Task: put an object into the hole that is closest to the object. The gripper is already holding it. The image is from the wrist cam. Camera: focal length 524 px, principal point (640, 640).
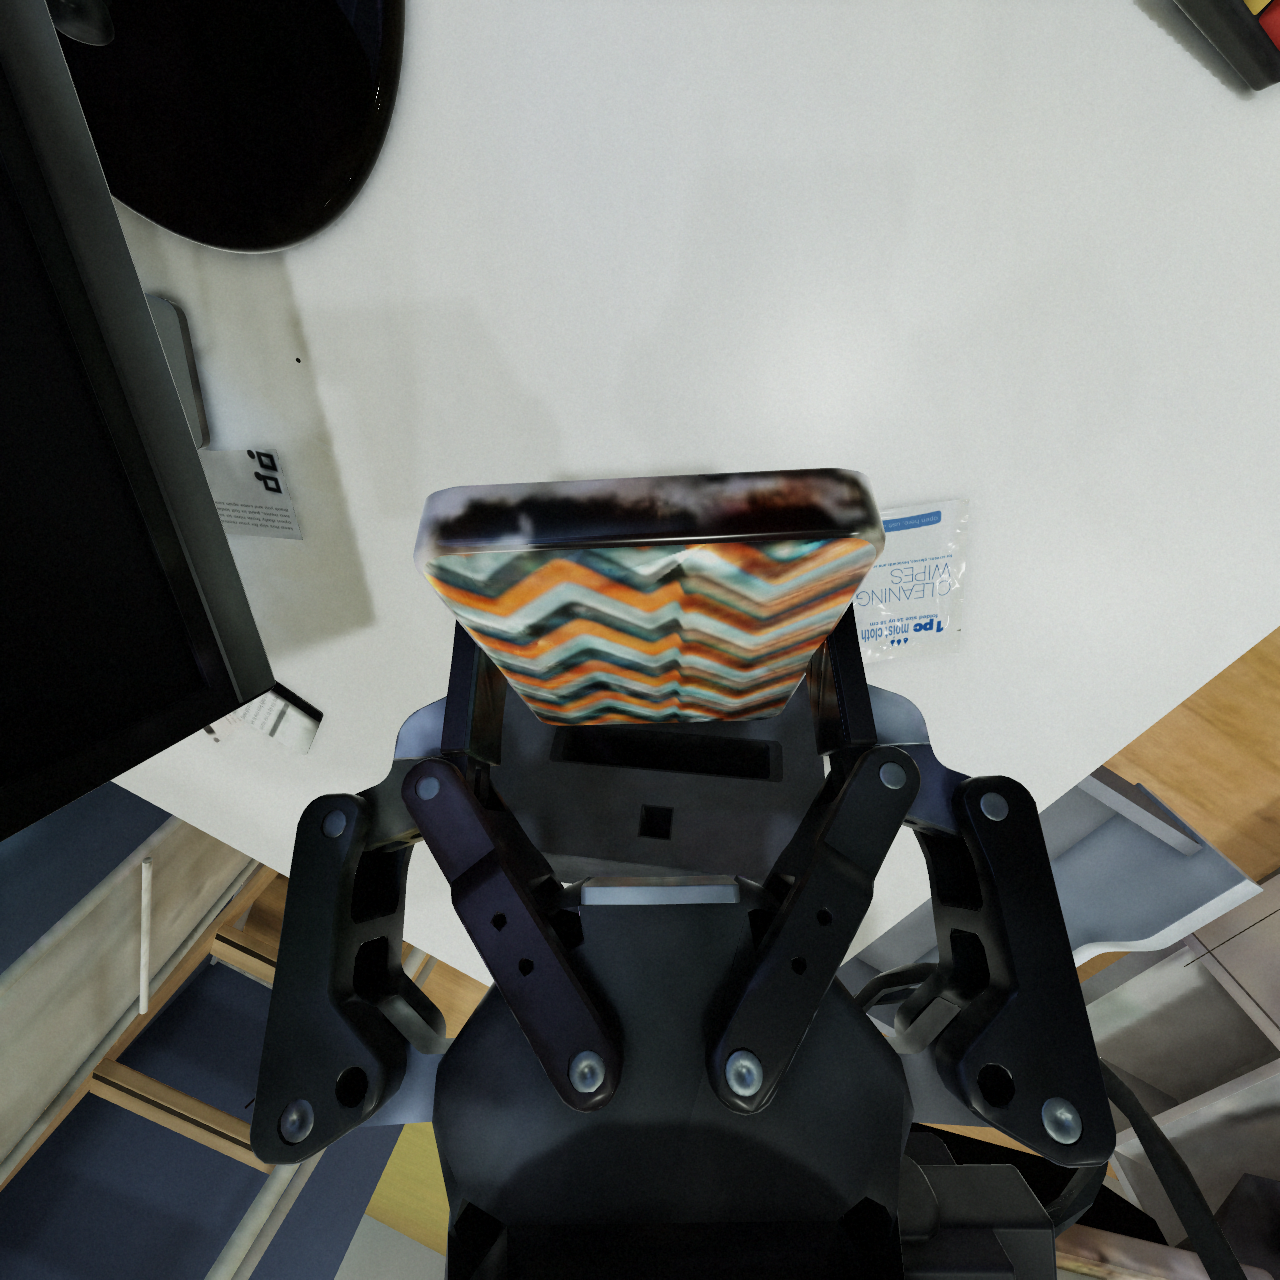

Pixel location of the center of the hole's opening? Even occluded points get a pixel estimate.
(664, 751)
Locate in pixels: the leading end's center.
(658, 703)
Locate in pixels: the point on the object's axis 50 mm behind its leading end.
(653, 644)
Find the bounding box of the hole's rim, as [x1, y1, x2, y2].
[560, 725, 770, 779]
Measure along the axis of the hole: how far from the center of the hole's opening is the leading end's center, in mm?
33 mm
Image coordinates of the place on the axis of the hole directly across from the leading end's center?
(659, 709)
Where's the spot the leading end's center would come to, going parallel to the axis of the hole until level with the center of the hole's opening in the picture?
(663, 745)
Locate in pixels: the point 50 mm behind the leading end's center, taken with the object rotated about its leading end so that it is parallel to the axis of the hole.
(648, 610)
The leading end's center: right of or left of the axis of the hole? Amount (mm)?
0 mm
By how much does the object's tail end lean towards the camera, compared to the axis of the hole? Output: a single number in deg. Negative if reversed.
12
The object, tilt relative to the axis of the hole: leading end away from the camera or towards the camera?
Away
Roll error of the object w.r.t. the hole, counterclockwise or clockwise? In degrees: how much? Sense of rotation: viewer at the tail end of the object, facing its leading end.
Counterclockwise, 7 deg
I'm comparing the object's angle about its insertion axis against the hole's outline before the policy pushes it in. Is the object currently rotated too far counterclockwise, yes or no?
Yes.
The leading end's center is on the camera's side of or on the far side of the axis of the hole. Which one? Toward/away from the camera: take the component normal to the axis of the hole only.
Far side
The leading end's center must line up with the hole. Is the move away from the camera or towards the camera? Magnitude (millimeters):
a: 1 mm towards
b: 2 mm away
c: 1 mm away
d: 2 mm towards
d
